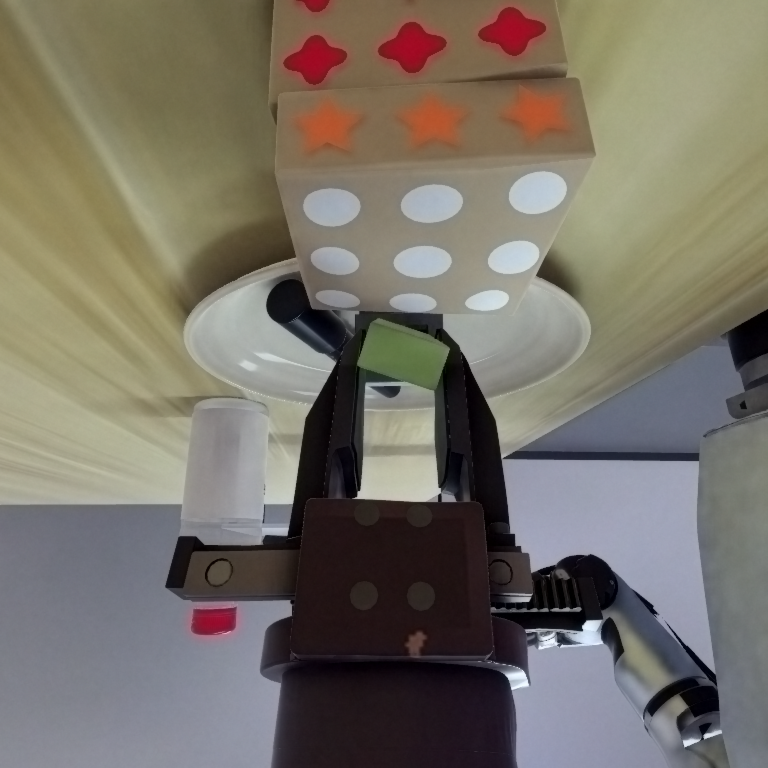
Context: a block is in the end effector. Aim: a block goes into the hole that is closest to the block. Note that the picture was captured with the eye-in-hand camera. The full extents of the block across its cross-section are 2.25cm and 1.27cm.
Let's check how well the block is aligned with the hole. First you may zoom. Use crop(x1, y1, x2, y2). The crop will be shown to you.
crop(310, 210, 480, 380)
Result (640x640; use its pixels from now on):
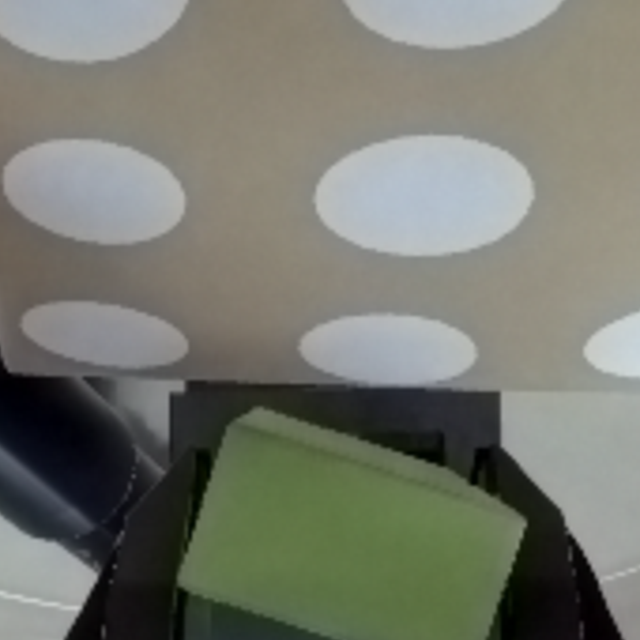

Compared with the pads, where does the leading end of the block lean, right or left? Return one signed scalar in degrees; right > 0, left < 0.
-2

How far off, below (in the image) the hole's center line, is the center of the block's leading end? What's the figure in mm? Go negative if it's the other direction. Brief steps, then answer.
Leading end at (336, 493), hole at (339, 493)
Gap along the axis ≈ 2.2 mm
Pushed straight in, it lands at (336, 496)
Its miss has a component of 2.7 px down in the image
Scale that way ≈ 9.02 px/mm
Offset = 2.7 / 9.02 = 0.3 mm
So: 0.3

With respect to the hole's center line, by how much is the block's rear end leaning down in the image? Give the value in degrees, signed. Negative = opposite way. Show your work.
Leading end at (336, 493)
50 mm back along its center line: (345, 528)
If it were straight, that would be at (339, 403)
The difference has a component of 123.0 px down in the image
At about 11.94 px/mm, that's 123.0 / 11.94 = 10.3 mm
Its rear end leans asin(10.3 / 50) = 12° that way, so its leading end points up in the image
So: 12

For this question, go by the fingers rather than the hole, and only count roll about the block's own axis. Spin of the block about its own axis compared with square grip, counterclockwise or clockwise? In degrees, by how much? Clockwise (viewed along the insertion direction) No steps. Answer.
Clockwise, 19°

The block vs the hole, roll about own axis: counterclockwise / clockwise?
Clockwise
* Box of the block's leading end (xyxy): [220, 405, 452, 580]
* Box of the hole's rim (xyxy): [232, 430, 447, 557]
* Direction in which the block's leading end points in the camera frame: [0.01, -0.14, 0.99]
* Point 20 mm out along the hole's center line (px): (341, 463)
